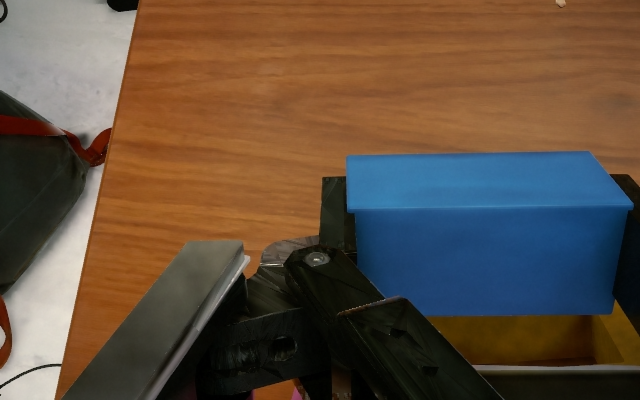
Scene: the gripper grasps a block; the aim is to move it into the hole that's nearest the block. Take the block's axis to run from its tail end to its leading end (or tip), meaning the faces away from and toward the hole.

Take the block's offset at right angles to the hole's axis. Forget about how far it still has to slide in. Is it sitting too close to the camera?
Yes
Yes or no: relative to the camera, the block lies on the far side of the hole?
No
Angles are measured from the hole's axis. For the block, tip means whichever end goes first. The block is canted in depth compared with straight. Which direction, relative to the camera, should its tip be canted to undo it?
Toward the camera
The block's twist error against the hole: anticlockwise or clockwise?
The twist error is anticlockwise.
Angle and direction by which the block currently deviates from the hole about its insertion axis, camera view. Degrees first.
5° counterclockwise
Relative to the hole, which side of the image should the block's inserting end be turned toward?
Right
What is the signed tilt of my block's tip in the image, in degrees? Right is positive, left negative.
-9°
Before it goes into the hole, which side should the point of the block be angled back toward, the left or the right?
It should be angled back toward the right.
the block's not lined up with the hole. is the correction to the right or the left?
to the right
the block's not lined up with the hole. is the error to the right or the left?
to the left
